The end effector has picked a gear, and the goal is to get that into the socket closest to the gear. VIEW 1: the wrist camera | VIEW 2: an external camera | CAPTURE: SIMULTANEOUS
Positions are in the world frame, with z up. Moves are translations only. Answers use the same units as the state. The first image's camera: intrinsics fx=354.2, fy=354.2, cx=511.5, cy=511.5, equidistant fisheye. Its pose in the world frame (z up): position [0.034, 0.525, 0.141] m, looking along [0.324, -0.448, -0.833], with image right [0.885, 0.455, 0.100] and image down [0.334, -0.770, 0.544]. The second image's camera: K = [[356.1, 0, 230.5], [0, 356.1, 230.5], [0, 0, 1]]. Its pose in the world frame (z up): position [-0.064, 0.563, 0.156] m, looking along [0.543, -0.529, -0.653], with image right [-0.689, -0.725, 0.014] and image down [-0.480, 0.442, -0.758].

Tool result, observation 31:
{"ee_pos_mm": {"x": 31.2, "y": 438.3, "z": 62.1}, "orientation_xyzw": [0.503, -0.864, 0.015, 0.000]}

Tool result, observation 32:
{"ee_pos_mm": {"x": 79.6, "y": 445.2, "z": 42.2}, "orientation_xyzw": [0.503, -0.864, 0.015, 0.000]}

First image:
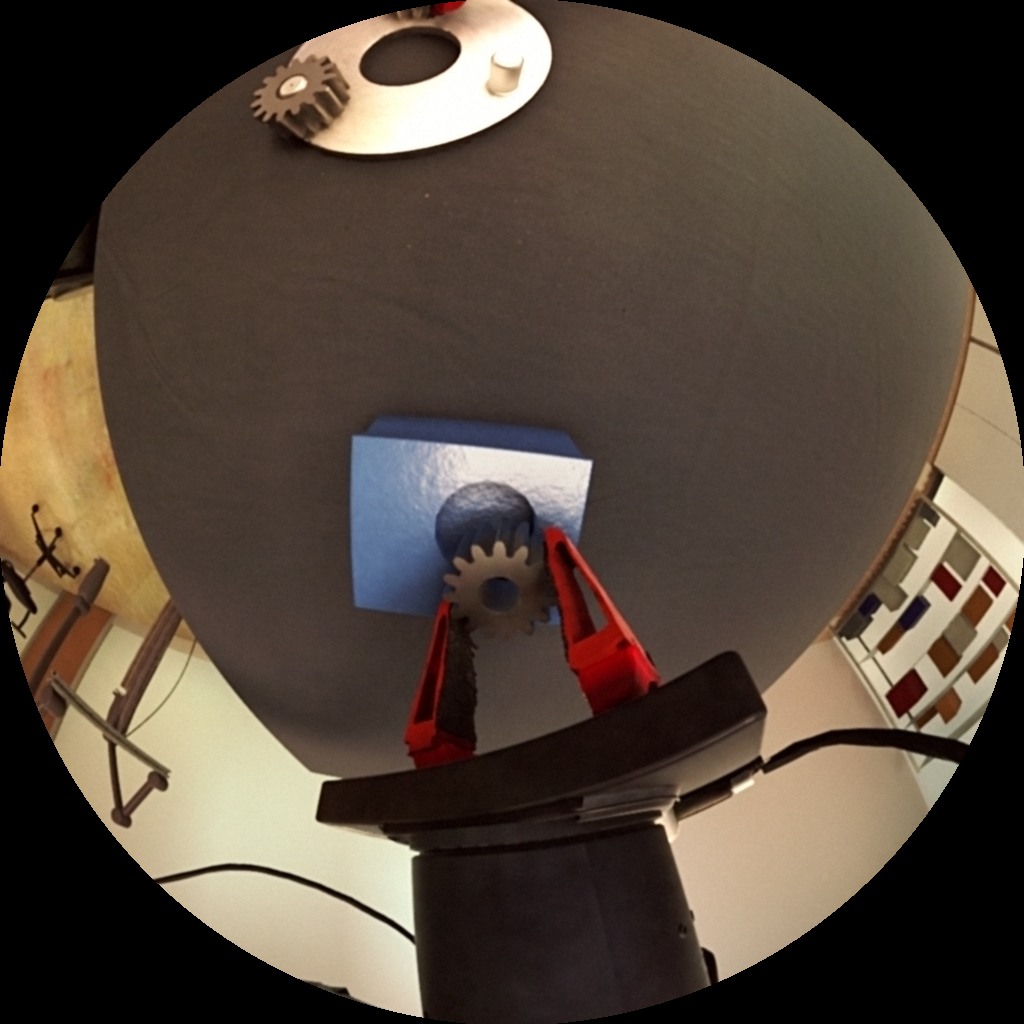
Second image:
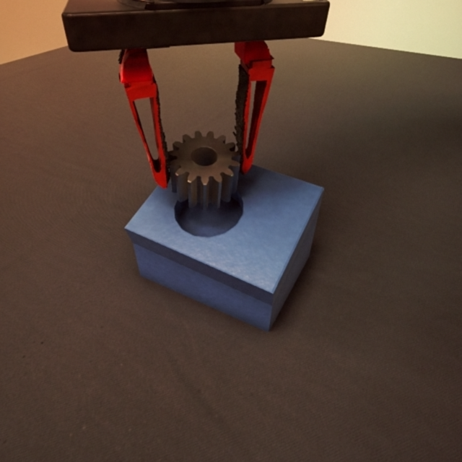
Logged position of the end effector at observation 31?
{"x": 31.2, "y": 438.3, "z": 62.1}
